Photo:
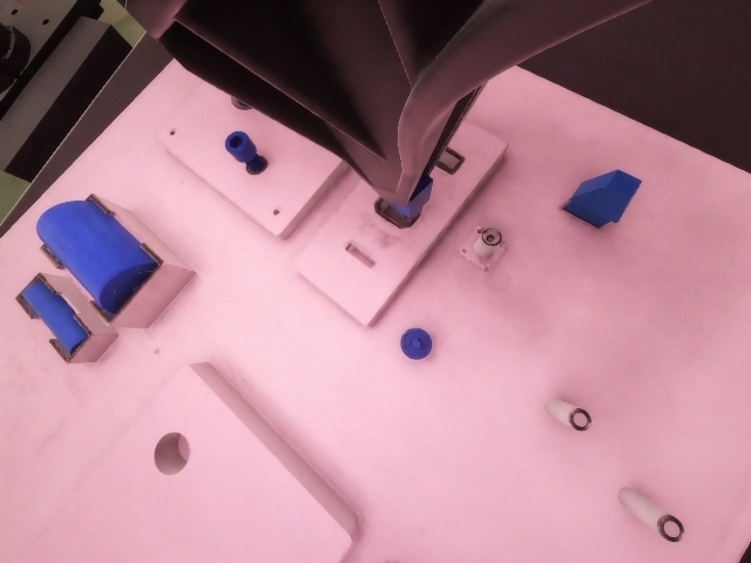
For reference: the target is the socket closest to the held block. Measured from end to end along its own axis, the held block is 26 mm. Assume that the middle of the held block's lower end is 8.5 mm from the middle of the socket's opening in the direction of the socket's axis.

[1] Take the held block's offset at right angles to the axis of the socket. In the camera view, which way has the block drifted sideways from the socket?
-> To the right

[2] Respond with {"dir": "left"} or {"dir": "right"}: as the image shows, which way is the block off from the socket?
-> {"dir": "right"}

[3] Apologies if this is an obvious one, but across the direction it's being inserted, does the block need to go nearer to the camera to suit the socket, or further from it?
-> further
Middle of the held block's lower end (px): (402, 204)
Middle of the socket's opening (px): (396, 210)
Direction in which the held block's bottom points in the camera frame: [0.10, 0.17, 0.98]
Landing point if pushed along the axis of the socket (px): (402, 212)
